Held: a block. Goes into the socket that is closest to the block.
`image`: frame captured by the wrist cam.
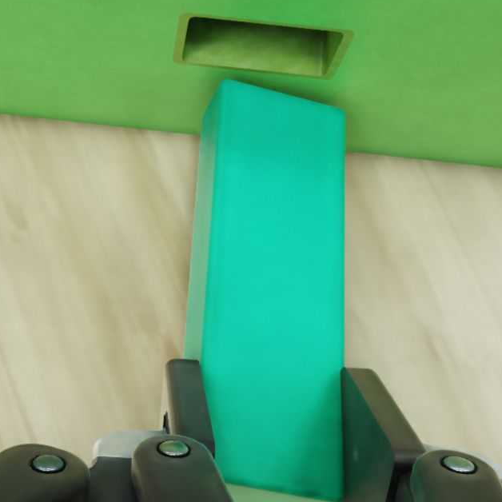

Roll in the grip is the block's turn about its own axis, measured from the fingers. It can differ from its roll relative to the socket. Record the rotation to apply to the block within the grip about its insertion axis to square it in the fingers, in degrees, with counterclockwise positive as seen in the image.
+13°
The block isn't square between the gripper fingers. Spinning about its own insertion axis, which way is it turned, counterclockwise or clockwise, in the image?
clockwise
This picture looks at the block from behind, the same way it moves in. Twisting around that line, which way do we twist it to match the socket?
Counterclockwise.
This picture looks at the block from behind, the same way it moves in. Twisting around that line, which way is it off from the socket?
Clockwise.
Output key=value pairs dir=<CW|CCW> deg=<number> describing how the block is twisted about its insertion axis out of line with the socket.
dir=CW deg=12
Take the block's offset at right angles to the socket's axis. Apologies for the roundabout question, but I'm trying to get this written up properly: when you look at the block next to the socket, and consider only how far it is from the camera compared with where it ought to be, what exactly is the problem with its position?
It's too far from the camera
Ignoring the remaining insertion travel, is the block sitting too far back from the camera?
Yes.
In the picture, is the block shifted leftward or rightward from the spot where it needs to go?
It's shifted rightward.
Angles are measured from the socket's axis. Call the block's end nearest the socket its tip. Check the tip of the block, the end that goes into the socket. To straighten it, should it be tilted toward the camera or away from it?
Toward the camera
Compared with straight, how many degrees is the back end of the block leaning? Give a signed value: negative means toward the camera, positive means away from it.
-9°
